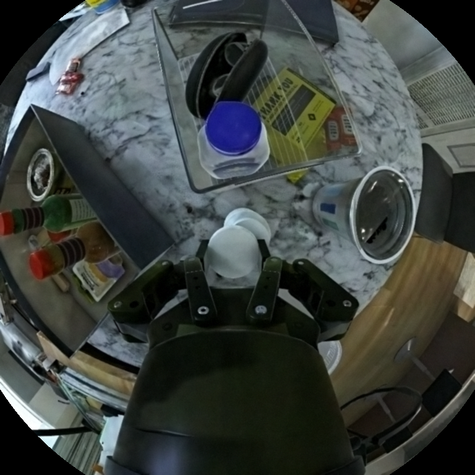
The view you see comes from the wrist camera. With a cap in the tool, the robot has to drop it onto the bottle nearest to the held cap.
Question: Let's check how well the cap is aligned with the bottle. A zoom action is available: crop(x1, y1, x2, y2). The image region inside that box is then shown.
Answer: crop(180, 190, 290, 300)
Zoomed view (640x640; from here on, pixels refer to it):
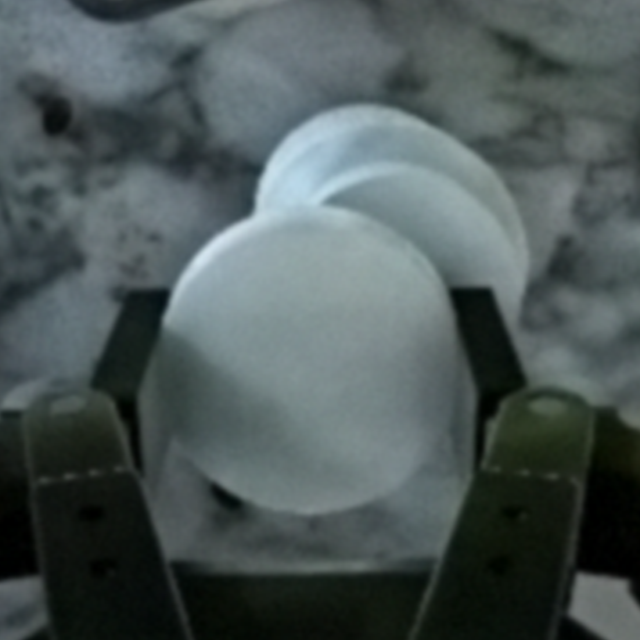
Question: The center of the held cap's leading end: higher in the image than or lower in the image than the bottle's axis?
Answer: lower
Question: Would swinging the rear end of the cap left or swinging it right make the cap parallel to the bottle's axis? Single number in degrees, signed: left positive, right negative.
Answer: 0
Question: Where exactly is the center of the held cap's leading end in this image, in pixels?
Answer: (310, 350)
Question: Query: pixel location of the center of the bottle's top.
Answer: (399, 298)
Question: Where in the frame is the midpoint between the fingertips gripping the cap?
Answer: (310, 340)
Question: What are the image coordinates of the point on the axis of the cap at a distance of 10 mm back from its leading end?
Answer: (310, 372)
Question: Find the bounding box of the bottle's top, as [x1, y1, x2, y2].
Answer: [274, 172, 523, 417]
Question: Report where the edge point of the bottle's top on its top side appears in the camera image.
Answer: (401, 172)
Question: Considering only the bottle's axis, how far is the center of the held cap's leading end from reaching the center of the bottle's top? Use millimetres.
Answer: Can't tell exactly when looking along the axis: roughly 0 to 11 mm. A side view would help.
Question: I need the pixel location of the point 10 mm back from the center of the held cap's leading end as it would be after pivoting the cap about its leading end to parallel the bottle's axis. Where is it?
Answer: (310, 368)
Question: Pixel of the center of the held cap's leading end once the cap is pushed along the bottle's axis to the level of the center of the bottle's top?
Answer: (309, 338)
